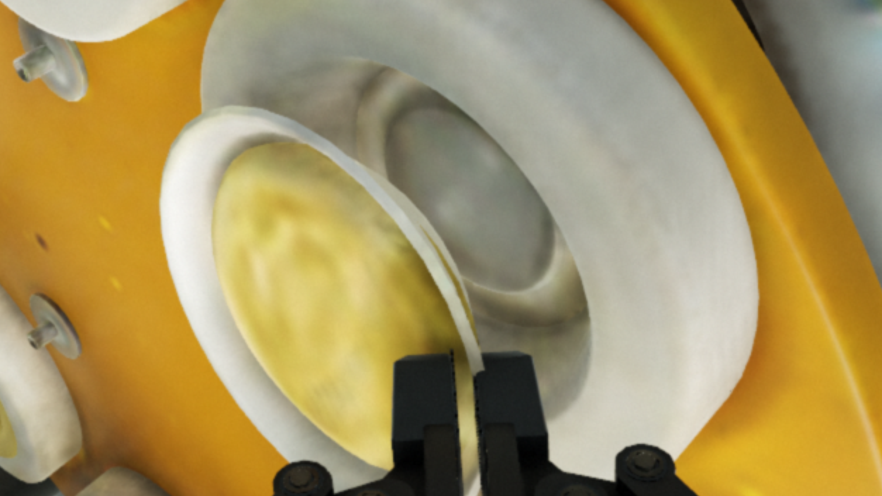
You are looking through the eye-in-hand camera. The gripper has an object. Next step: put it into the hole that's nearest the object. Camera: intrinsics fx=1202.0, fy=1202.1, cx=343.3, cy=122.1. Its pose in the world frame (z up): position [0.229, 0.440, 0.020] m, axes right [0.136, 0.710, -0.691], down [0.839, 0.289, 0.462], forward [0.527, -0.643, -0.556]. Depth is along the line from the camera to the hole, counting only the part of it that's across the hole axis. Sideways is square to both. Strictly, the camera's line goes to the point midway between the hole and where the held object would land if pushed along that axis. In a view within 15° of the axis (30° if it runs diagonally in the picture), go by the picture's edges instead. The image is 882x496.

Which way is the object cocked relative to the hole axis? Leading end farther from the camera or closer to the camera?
farther
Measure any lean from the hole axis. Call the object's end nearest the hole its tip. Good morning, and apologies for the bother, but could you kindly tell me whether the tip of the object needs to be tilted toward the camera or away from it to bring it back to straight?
Toward
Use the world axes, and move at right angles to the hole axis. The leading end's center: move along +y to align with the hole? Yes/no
yes
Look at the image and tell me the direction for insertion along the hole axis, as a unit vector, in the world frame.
[0.00, 0.00, -1.00]
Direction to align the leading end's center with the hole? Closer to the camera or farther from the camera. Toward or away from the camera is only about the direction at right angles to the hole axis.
closer
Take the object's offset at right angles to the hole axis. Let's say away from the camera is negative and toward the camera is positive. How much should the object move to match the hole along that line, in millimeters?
+9.4 mm
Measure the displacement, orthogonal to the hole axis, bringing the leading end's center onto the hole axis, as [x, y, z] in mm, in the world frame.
[-6.6, 6.8, 0.0]
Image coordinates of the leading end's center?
[367, 280]
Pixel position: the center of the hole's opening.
[410, 250]
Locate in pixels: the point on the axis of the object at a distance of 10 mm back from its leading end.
[326, 309]
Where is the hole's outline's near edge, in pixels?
[517, 166]
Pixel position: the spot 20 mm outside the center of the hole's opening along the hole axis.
[325, 317]
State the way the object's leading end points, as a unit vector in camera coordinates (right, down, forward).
[0.70, -0.39, 0.60]
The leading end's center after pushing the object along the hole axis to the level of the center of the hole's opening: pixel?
[385, 266]
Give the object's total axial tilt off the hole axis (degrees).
5
